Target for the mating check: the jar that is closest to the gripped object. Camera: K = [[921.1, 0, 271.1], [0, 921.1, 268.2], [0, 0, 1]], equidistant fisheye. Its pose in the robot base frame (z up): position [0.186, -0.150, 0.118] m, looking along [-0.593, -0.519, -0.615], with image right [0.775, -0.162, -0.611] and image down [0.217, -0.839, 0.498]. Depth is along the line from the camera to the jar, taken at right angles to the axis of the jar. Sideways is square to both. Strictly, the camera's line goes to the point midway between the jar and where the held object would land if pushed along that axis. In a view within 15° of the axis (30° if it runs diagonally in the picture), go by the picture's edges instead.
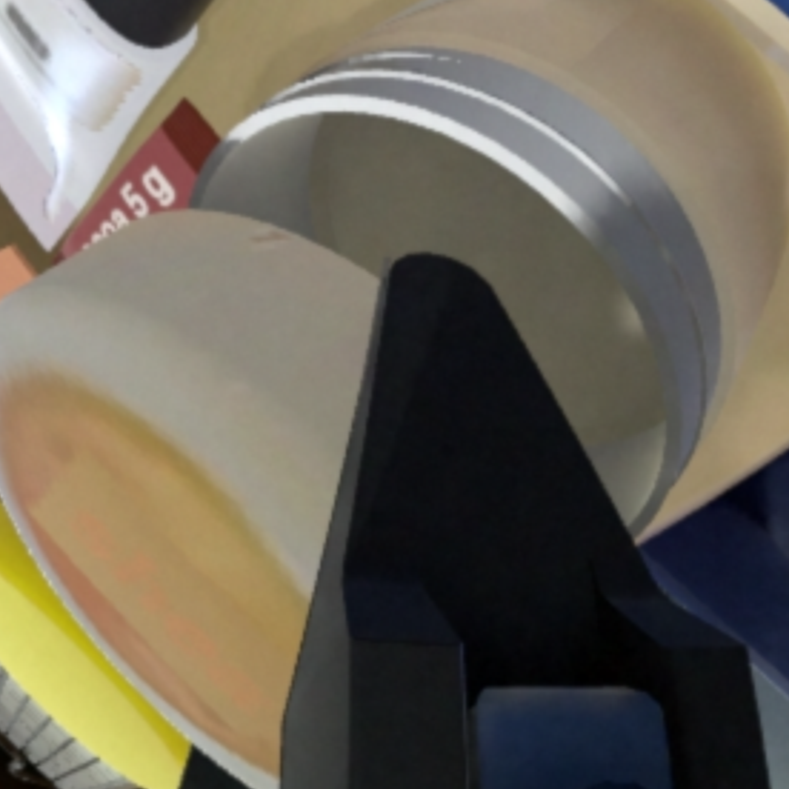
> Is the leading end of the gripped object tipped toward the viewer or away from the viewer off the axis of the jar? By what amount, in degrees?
1° away

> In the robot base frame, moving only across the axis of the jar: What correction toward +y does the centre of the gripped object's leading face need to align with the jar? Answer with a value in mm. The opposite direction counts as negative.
7.3

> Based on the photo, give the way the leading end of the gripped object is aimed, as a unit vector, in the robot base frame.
[0.04, -0.04, -1.00]

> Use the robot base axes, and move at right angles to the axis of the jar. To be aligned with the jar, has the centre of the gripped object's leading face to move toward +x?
Yes

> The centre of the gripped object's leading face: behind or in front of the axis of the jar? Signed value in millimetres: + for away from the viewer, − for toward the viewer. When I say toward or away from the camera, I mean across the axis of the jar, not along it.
6.6

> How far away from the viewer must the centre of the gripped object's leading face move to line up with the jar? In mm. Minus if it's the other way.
-6.6

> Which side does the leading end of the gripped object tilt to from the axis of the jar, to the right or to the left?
Right

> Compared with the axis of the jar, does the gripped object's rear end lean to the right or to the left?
Left
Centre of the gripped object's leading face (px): (305, 522)
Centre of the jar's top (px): (402, 368)
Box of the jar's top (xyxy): [184, 97, 679, 577]
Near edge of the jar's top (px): (556, 183)
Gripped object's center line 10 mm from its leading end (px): (239, 584)
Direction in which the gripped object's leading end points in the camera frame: [0.65, -0.46, 0.61]
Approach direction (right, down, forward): [0.61, -0.50, 0.62]

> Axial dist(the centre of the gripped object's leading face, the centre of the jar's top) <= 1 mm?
No
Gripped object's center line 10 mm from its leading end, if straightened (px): (242, 588)
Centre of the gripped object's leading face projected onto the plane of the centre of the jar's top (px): (399, 417)
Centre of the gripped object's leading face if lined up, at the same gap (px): (303, 474)
